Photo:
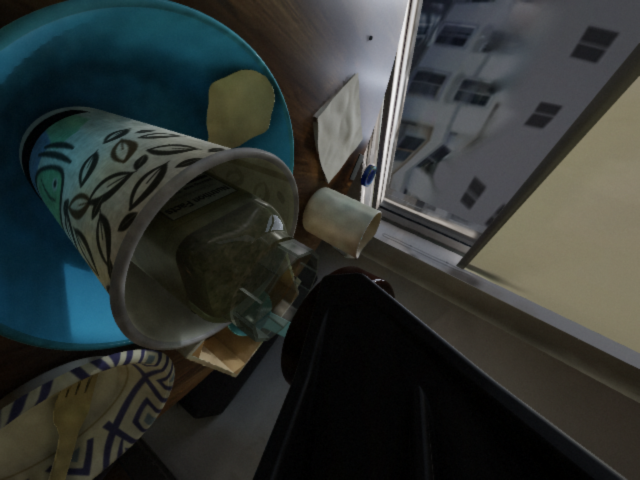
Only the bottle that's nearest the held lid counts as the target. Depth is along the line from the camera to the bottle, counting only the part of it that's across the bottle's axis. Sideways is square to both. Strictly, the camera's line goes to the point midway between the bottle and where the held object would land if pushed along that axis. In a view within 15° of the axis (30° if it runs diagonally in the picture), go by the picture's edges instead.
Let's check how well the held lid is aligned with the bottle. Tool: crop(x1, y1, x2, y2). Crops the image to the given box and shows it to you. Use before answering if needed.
crop(180, 180, 420, 420)
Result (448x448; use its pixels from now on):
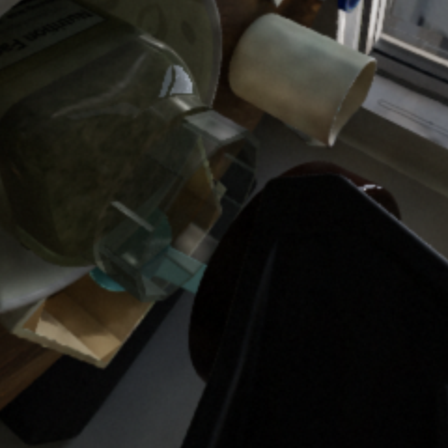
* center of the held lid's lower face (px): (283, 273)
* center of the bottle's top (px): (205, 217)
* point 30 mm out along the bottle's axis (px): (336, 305)
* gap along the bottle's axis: 19 mm
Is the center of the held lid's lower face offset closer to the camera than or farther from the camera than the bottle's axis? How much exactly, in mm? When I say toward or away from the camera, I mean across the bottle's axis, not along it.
0 mm
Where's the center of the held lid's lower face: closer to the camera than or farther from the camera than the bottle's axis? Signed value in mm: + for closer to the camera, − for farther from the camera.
0
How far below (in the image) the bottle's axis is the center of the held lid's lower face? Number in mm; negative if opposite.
1
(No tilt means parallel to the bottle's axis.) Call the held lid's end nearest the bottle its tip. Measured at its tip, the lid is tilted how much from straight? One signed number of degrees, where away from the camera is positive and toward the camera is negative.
+20°
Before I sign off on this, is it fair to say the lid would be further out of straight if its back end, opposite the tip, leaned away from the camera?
No
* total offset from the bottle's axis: 1 mm
